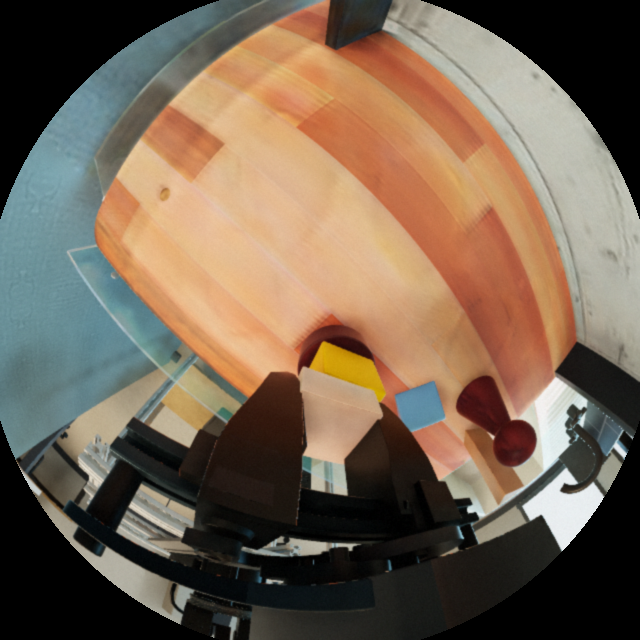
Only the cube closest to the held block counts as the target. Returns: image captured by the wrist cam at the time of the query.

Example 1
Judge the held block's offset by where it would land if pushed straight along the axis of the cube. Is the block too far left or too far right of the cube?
left
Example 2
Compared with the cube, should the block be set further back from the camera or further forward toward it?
Further back
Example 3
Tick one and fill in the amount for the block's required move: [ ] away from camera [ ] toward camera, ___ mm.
Away from camera, 6.1 mm
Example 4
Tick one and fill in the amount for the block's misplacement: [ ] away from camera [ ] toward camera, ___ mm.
Toward camera, 6.1 mm
